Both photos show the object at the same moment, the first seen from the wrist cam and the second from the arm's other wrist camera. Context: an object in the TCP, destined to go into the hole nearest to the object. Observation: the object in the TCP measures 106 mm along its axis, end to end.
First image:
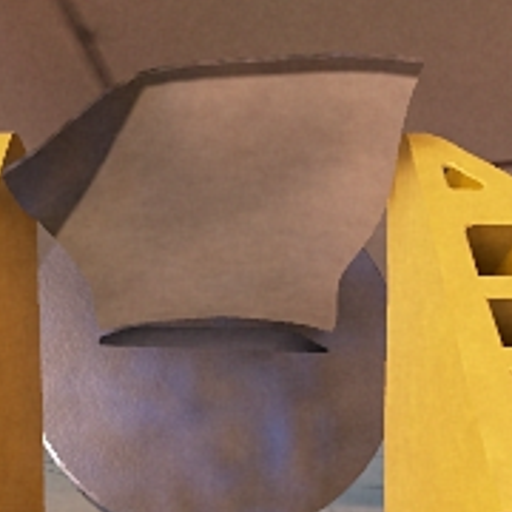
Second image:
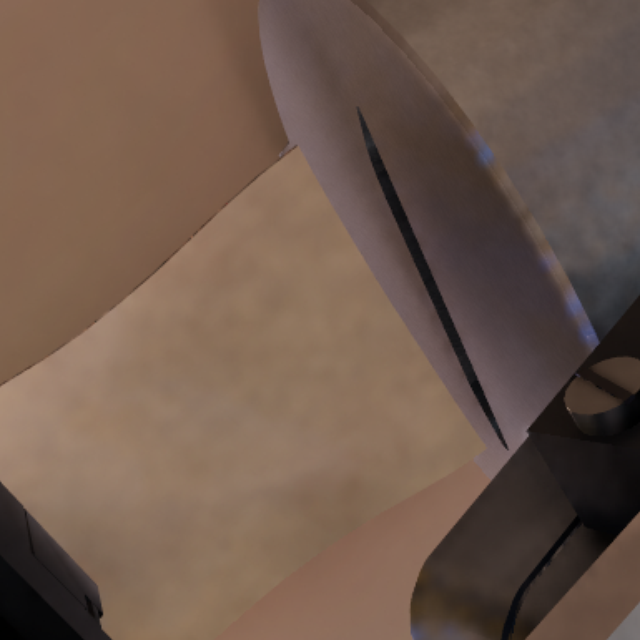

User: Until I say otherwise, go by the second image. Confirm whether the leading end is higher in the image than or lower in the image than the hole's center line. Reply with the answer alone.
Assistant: higher
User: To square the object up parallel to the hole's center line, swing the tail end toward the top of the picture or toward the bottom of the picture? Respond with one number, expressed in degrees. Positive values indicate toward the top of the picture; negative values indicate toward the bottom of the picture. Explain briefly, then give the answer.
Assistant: Leading end at [397, 302]
50 mm back along its center line: [118, 506]
If it were straight, that would be at [101, 482]
The difference has a component of 29.0 px toward the bottom of the picture
At about 6.83 px/mm, that's 29.0 / 6.83 = 4.2 mm
Its tail end leans asin(4.2 / 50) = 5° that way, so its leading end points toward the top of the picture
So: 5
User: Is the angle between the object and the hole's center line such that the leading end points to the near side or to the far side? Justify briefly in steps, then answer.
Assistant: If it were straight, the object would be seen about 78° from end-on
It's seen about 80° from end-on
Its tail end leans 80 - 78 = 2° to the far side, so its leading end points to the near side
So: near side
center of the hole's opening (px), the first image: [214, 337]
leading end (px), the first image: [216, 323]
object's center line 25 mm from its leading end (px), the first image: [216, 289]
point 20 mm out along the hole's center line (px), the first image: [223, 312]
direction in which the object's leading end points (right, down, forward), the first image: [0.00, 0.35, 0.94]
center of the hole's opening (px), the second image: [432, 288]
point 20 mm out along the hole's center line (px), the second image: [310, 362]
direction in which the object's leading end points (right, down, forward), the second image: [0.81, -0.59, -0.08]
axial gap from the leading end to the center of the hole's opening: 4.7 mm
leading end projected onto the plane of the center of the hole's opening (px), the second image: [425, 285]
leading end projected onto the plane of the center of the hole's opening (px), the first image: [214, 328]
